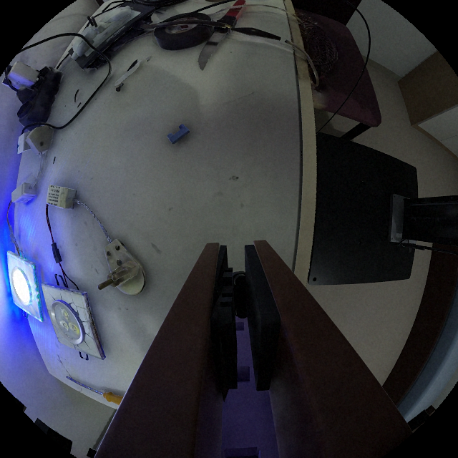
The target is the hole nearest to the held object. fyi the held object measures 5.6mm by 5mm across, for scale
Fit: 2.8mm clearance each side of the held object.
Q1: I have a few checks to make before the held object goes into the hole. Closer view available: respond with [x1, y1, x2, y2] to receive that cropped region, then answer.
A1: [160, 230, 340, 410]
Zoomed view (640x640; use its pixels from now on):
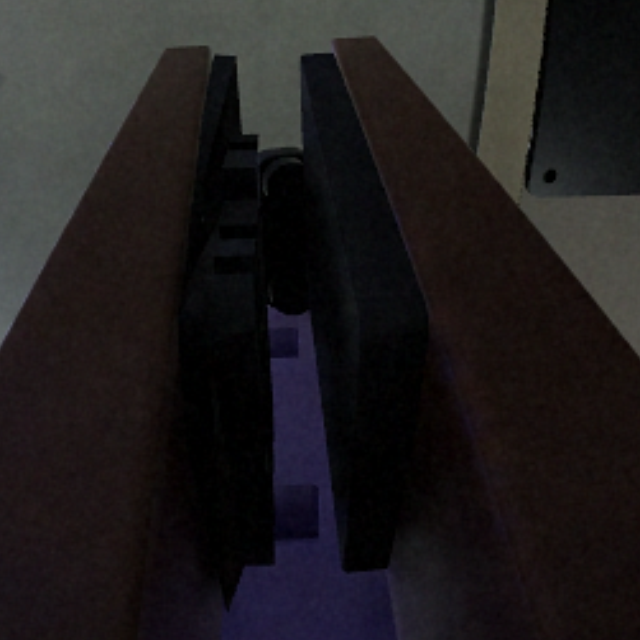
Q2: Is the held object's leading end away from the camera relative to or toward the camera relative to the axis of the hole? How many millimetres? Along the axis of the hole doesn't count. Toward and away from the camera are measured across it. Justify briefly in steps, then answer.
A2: Leading end at [290, 306], hole at [277, 511]
Gap along the axis ≈ 34.1 mm
Pushed straight in, it lands at [295, 521]
Its miss has a component of 9.8 px toward the camera
Scale that way ≈ 5.19 px/mm
Offset = 9.8 / 5.19 = 1.9 mm
=> 1.9 mm toward
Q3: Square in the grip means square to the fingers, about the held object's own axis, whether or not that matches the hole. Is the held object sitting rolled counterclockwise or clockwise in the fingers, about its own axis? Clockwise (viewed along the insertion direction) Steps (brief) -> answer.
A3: Across its leading end, its midline runs from [263, 309] to [316, 301]
Square in the fingers, that would run from [263, 307] to [316, 304]
So it's rolled about 11° counterclockwise
=> Counterclockwise
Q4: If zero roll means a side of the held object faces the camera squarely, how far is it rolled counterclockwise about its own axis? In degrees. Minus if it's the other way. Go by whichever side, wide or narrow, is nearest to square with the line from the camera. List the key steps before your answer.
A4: Across its leading end, its midline runs from [263, 309] to [316, 301]
Square to the camera, that would run from [263, 307] to [316, 304]
So it's rolled about 13° counterclockwise
=> 13
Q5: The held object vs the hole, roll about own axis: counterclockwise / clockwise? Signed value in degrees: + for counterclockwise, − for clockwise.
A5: 11
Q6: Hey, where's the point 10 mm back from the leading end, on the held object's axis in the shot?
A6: [286, 221]
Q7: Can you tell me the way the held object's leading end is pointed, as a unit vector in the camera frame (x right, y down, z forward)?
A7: [0.05, 1.00, 0.06]
